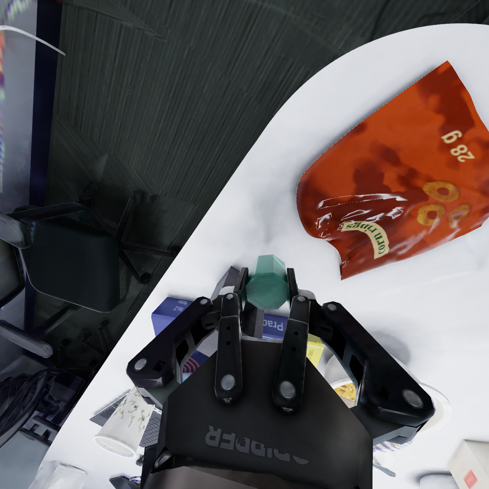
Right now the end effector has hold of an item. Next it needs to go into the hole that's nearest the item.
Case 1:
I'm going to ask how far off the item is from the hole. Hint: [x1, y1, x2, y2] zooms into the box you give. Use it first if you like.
[190, 220, 320, 350]
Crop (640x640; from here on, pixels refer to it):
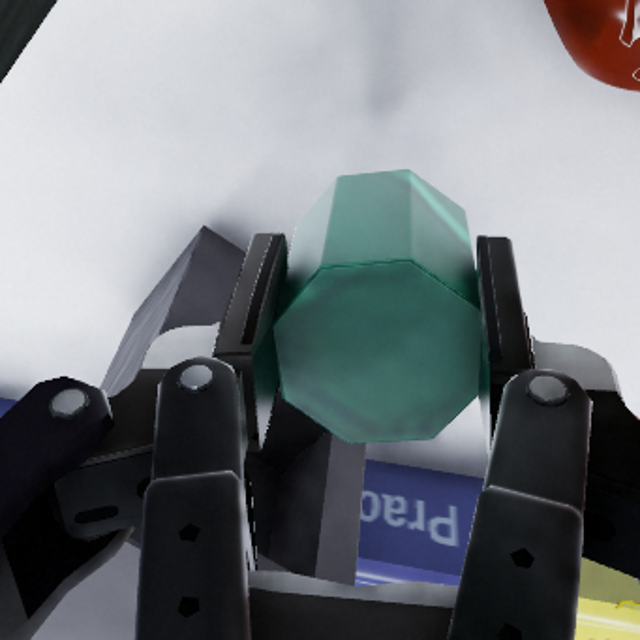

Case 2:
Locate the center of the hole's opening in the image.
(251, 452)

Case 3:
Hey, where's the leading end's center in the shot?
(324, 357)

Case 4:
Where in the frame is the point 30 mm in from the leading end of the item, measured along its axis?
(417, 259)

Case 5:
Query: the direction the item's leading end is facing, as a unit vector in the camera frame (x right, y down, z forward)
[-0.57, 0.73, 0.36]

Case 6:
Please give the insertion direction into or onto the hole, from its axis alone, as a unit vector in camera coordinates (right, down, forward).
[-0.55, 0.70, 0.45]

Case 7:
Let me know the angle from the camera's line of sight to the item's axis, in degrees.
59.5°

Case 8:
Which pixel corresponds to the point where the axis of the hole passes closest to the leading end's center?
(335, 369)

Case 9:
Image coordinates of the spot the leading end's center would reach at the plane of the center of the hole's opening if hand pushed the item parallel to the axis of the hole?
(241, 441)

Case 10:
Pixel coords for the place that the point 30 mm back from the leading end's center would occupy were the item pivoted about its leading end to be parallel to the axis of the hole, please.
(415, 266)

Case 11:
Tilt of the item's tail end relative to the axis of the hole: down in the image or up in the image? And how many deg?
Up, 1.4°

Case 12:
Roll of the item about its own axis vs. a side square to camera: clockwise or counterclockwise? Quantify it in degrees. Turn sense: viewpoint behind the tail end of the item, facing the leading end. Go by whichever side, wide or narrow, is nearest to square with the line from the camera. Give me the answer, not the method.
Counterclockwise, 19.6°

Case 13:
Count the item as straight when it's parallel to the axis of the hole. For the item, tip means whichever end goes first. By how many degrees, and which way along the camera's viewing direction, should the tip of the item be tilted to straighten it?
5.4° away from the camera

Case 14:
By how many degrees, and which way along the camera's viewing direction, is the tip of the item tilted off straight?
5.4° toward the camera

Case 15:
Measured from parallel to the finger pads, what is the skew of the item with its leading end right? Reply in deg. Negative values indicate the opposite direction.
-39.2
